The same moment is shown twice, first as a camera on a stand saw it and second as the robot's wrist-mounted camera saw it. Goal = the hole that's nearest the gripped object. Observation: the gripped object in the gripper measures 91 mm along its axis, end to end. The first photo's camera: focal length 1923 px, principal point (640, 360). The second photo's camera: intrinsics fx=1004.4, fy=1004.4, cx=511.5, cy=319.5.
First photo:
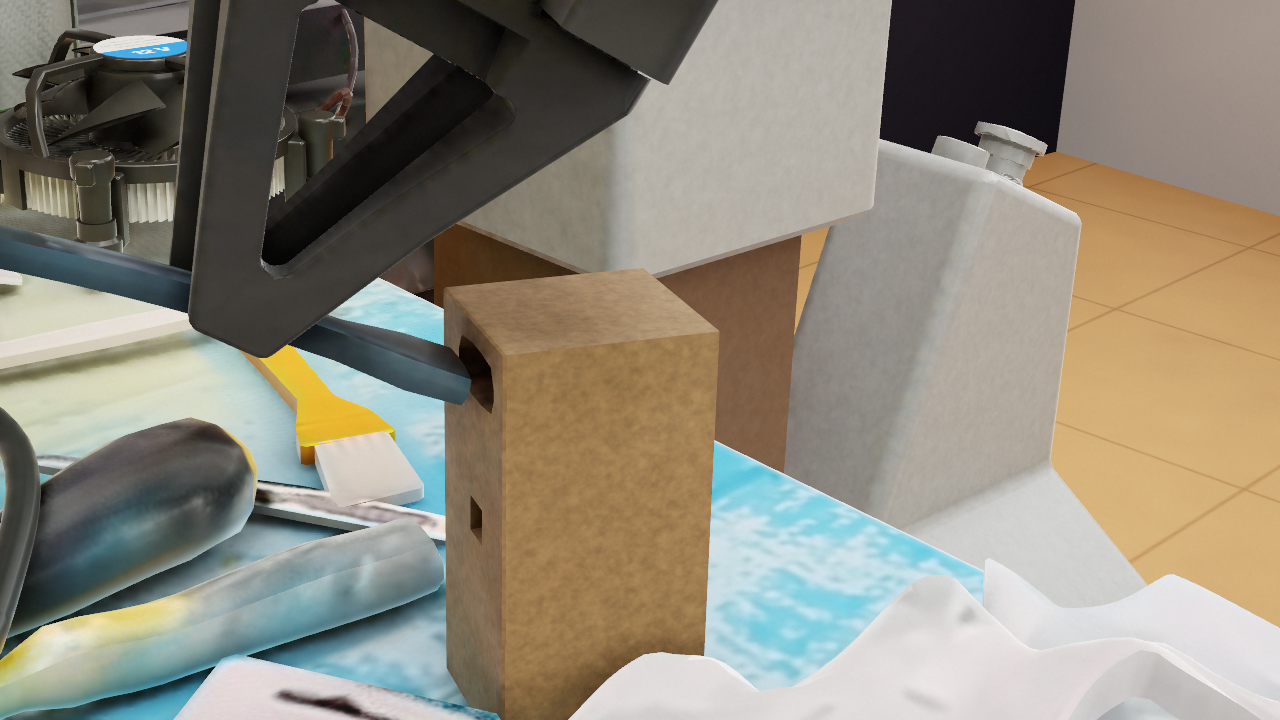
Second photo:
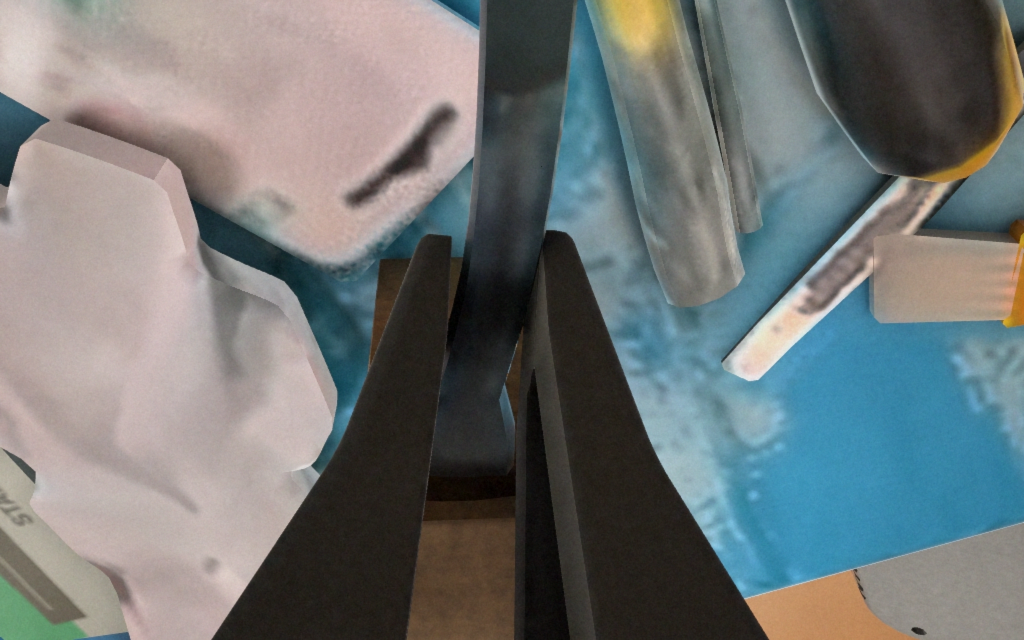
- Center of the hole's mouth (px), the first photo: (475, 372)
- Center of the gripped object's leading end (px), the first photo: (457, 376)
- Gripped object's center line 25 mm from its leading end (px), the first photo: (320, 339)
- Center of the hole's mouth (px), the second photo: (459, 478)
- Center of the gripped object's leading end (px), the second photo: (455, 460)
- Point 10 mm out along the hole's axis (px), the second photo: (457, 425)
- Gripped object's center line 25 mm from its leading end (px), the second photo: (466, 364)
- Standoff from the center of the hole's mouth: 3.5 mm
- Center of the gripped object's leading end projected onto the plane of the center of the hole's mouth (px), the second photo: (456, 478)
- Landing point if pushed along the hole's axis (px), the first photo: (476, 374)
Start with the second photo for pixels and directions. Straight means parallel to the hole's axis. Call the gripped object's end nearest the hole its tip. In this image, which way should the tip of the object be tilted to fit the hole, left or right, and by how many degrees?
Right, 4 degrees
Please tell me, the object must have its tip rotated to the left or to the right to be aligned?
To the right.
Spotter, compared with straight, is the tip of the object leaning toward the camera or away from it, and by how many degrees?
Away from the camera, 21°
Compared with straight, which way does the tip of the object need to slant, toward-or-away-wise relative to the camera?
Toward the camera
